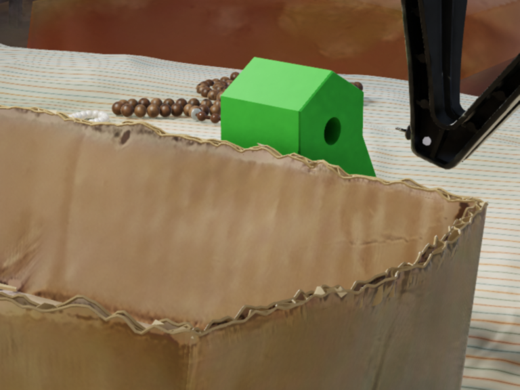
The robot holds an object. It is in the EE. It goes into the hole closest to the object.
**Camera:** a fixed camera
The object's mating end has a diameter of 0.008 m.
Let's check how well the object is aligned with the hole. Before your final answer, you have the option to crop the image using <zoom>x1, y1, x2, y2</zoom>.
<zoom>260, 0, 480, 220</zoom>
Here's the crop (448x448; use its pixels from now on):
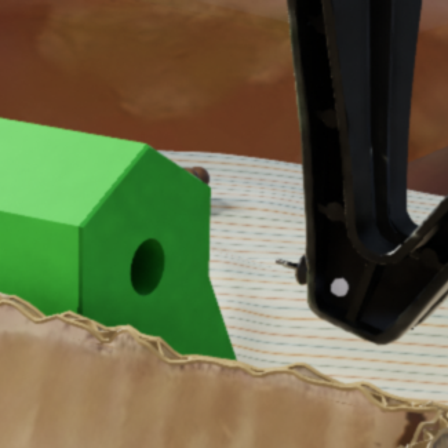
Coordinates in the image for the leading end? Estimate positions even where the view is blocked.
(276, 260)
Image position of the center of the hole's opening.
(147, 267)
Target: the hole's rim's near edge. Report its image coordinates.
(131, 263)
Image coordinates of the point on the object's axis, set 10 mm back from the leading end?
(331, 276)
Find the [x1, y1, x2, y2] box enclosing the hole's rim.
[130, 238, 164, 295]
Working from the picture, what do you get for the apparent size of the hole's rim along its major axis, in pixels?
58 px
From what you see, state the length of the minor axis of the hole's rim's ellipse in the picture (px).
33 px
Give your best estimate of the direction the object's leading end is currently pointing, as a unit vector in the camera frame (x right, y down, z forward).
[-0.77, -0.26, 0.58]
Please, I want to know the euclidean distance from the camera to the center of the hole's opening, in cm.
50.8 cm
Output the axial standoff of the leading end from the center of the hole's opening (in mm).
27.0 mm
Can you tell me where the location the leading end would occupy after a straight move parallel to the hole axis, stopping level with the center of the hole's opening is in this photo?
(131, 232)
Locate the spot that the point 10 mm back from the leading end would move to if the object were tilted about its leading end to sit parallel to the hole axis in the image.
(332, 271)
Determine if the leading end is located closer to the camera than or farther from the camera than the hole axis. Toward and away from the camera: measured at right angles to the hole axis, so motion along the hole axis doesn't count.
closer
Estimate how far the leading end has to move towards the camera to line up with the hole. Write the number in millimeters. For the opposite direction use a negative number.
-6.2
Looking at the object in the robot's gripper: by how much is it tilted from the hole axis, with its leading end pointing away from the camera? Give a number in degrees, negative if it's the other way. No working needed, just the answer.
-1
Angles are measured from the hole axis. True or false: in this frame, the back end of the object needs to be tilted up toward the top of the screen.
True
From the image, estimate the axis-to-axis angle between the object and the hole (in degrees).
4°
